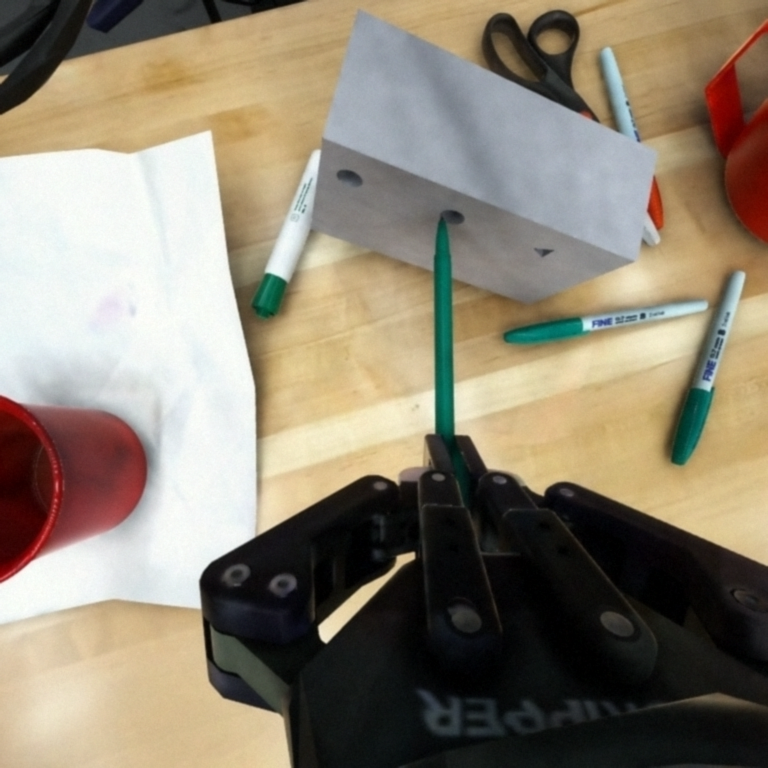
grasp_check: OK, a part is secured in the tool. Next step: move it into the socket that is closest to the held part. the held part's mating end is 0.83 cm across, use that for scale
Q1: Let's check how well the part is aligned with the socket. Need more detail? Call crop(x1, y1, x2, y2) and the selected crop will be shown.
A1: crop(400, 190, 500, 290)
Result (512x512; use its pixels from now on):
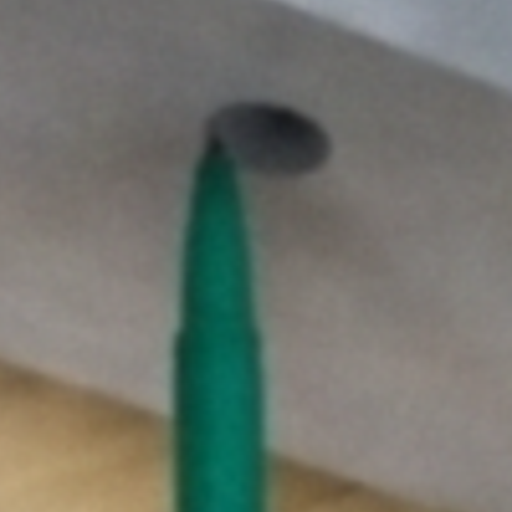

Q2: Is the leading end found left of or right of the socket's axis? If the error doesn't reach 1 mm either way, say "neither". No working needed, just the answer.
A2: Left

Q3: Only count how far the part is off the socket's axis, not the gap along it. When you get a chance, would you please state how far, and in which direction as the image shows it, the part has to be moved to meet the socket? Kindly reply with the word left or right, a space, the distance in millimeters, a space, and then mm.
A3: right 4.9 mm

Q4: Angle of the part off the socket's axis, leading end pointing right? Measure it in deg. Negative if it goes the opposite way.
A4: -12.7

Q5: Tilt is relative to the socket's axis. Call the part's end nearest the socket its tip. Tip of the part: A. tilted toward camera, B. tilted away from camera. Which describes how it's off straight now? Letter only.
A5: B

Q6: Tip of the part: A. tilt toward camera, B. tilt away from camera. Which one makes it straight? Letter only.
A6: A

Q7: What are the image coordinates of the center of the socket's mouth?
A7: [266, 140]

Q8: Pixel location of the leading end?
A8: [214, 134]

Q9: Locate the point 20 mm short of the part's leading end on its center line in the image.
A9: [217, 325]

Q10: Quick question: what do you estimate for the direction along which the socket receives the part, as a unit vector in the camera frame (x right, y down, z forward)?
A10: [0.24, -0.97, 0.10]

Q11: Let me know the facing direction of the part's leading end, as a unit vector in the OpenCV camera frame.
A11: [0.02, -0.97, 0.22]

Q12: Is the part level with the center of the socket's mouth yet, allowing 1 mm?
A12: Yes

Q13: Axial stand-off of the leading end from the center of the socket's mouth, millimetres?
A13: 0.2 mm

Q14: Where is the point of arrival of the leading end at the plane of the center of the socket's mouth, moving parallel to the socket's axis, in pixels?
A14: [214, 133]
